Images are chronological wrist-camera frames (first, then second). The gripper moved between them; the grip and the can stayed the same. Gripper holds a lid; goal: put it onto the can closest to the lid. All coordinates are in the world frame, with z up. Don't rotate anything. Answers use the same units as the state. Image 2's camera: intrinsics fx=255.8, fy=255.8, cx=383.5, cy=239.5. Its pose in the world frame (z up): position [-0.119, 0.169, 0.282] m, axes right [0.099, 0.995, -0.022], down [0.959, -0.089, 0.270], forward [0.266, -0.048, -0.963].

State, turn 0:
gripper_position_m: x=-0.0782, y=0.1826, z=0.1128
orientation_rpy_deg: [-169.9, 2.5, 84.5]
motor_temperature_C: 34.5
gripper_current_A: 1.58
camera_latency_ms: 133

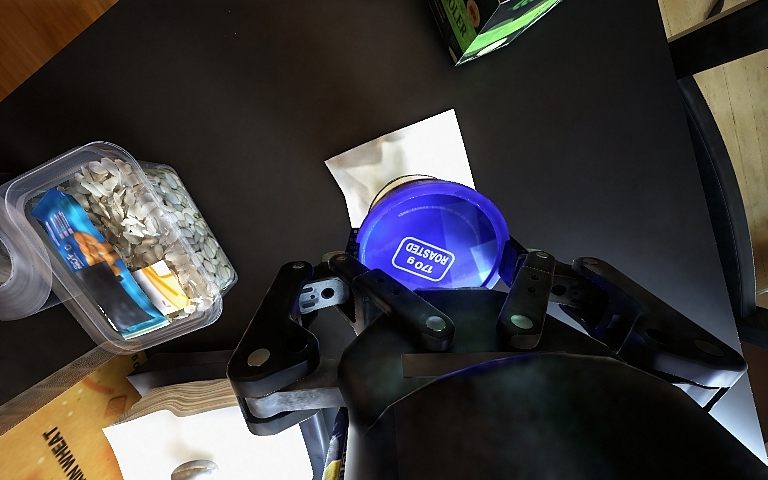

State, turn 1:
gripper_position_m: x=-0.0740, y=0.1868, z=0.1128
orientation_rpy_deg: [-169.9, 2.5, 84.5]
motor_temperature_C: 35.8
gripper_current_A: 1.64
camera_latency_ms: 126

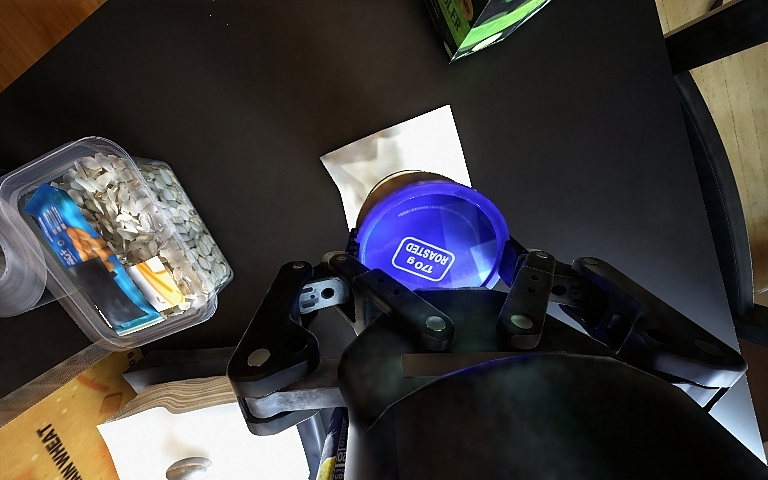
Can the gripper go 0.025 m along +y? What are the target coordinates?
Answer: x=-0.0740, y=0.2118, z=0.1128
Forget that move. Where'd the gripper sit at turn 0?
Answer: x=-0.0782, y=0.1826, z=0.1128
